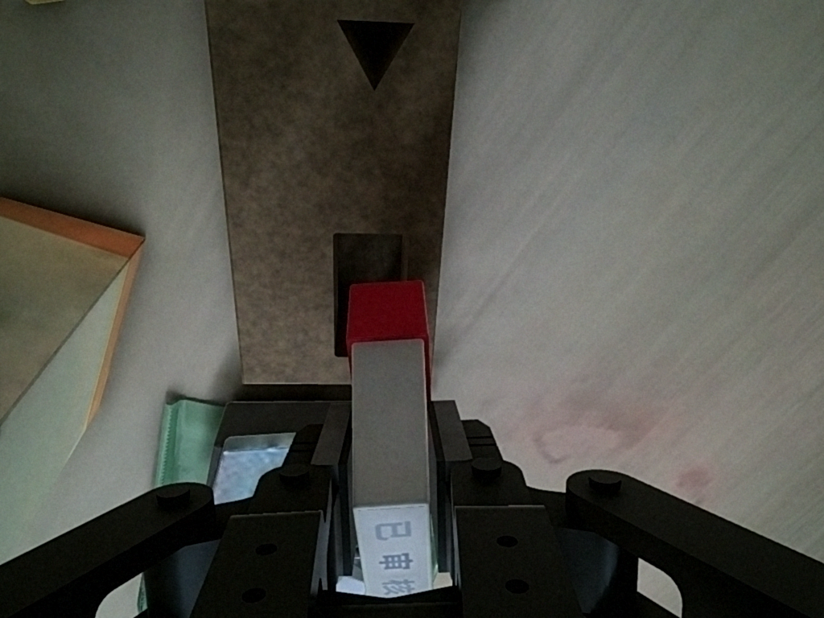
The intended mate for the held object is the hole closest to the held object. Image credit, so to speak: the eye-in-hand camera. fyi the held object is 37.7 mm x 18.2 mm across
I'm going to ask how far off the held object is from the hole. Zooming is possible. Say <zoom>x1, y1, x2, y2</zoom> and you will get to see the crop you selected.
<zoom>60, 120, 520, 580</zoom>
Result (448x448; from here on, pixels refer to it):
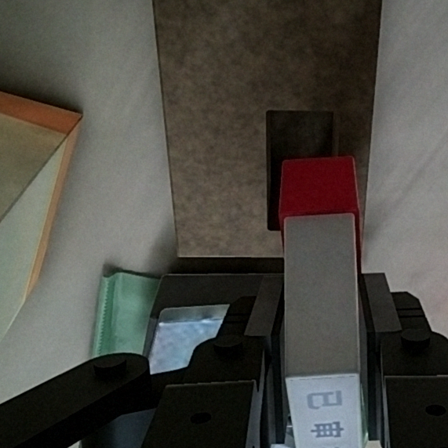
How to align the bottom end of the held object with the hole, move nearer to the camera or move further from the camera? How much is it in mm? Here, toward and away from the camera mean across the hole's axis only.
4 mm nearer
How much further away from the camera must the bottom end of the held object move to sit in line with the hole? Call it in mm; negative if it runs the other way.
-4
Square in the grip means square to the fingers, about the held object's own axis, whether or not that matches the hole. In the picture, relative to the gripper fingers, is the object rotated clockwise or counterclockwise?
It's rotated counterclockwise.
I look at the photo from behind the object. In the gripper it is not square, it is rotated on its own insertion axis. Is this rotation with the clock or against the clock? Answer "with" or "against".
against
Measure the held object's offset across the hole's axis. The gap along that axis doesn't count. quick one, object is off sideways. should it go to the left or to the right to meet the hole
to the left
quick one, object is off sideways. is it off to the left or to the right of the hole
to the right
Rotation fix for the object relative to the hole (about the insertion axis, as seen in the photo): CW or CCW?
CW
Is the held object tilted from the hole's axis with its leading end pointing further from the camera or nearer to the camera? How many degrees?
5 deg nearer
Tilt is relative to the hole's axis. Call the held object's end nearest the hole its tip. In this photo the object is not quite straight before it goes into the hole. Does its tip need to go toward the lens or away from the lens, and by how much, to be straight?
Away from the lens, 5°
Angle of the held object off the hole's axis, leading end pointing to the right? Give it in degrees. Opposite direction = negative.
1
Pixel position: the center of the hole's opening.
[301, 174]
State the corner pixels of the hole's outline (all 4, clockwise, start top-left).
[265, 109], [340, 111], [333, 231], [267, 230]
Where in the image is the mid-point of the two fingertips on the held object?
[325, 324]
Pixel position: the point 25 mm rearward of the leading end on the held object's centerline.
[324, 281]
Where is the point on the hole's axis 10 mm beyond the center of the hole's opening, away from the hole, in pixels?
[301, 192]
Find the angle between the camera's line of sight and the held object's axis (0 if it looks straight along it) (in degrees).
38
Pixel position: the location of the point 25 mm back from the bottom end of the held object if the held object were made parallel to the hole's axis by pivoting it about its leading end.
[325, 274]
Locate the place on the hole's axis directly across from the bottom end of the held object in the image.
[301, 204]
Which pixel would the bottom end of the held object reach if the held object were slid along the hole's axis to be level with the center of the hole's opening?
[320, 185]
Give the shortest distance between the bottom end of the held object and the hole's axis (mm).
7
